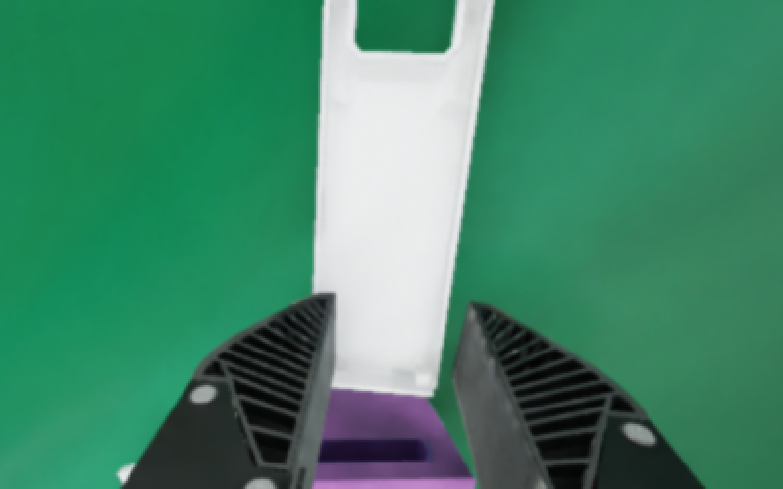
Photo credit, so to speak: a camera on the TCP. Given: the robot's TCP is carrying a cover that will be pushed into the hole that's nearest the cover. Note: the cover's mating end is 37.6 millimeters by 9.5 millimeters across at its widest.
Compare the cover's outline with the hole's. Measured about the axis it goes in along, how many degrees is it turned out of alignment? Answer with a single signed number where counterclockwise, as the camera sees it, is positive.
-10 degrees
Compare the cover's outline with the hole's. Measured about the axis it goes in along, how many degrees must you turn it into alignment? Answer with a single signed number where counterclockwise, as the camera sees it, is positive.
+10 degrees
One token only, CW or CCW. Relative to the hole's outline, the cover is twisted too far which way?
CW
